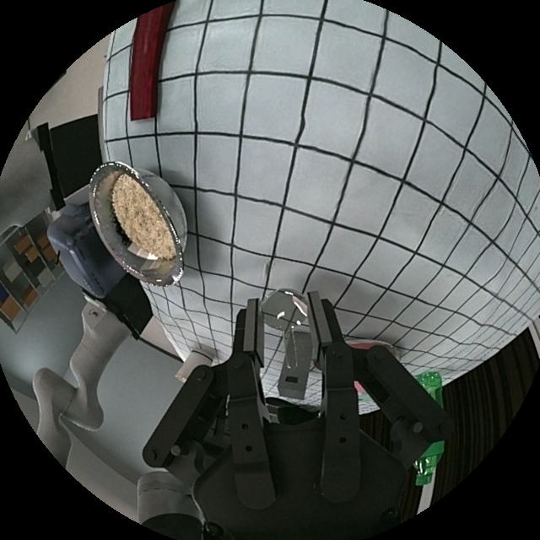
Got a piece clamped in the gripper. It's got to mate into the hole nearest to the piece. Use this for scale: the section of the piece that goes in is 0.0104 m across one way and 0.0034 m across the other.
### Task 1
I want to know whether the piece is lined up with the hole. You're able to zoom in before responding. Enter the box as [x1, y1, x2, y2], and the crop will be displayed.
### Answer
[240, 330, 340, 430]
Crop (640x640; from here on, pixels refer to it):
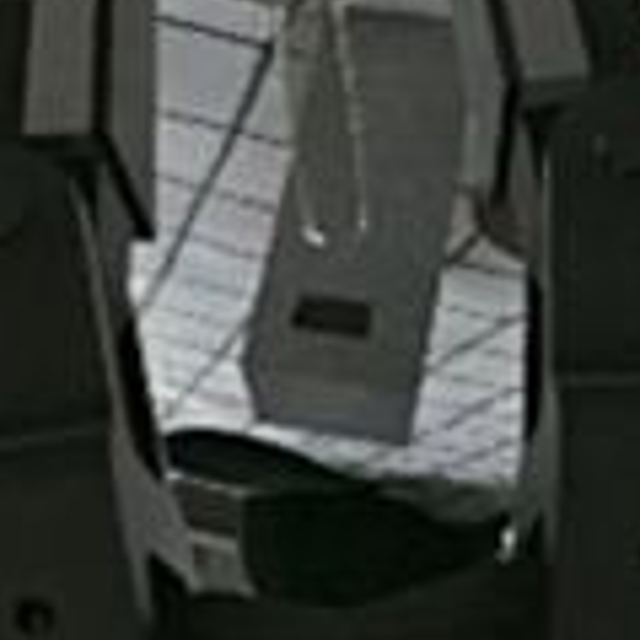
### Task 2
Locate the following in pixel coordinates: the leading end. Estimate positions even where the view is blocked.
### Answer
(337, 236)
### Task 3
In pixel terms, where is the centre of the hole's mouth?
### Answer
(332, 315)
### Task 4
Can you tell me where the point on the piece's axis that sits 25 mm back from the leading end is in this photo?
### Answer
(330, 182)
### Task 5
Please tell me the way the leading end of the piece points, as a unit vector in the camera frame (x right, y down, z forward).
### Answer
[0.14, 0.74, 0.66]
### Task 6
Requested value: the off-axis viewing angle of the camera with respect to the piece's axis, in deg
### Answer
20.0
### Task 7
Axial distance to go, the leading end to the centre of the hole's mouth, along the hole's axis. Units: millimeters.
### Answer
Hard to tell at this size: roughly 5 to 29 mm. A closer look would help.
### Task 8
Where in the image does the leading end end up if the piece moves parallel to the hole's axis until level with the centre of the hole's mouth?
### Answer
(338, 265)
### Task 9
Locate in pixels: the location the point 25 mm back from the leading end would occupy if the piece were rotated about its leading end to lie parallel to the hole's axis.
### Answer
(334, 180)
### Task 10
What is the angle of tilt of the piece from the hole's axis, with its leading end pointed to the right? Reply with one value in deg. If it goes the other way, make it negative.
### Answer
+1.5
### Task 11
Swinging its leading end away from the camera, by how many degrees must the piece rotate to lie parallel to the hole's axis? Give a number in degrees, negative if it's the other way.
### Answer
-1.0
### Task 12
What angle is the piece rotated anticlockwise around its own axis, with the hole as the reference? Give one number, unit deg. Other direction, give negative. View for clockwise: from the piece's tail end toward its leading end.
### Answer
+18.6
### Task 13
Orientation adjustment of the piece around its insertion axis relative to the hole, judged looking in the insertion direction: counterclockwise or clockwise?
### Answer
clockwise
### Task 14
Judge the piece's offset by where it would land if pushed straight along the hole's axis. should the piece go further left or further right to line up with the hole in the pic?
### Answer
further left
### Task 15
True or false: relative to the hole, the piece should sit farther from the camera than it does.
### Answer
False
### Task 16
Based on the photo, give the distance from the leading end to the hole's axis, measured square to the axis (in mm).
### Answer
10.0
